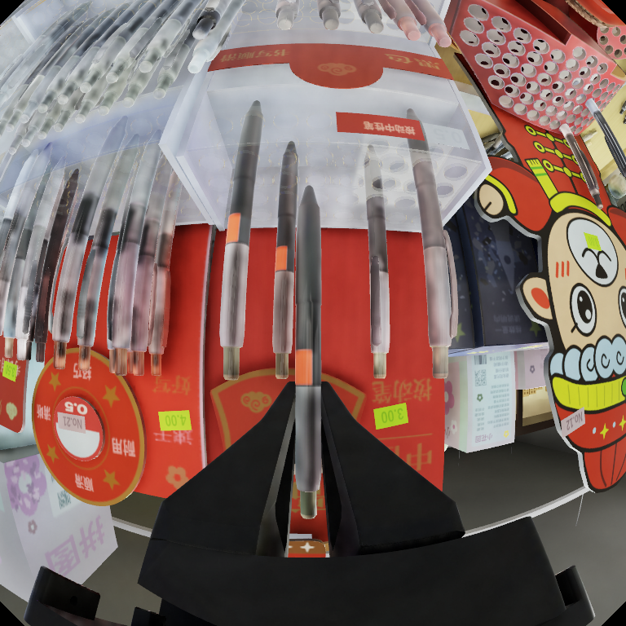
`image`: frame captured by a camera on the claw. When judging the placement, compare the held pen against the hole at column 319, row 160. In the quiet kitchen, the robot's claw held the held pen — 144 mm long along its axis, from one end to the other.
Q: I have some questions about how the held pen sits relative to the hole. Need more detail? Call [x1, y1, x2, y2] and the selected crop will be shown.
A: [270, 150, 380, 260]
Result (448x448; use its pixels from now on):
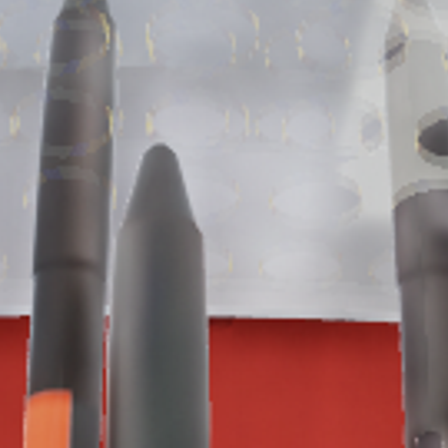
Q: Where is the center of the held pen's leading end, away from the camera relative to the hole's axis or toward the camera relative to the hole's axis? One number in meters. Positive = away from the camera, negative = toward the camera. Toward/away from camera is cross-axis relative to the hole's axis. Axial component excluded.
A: 0.0091
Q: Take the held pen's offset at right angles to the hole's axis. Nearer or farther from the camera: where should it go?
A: nearer
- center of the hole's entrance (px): (203, 40)
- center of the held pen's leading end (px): (159, 149)
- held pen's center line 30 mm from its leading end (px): (157, 372)
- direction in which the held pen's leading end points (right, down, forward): [0.00, -0.97, 0.24]
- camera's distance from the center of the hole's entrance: 14.2 cm
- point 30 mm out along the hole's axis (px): (206, 256)
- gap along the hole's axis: 0.0093 m
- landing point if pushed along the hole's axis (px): (160, 89)
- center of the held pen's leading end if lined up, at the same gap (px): (204, 101)
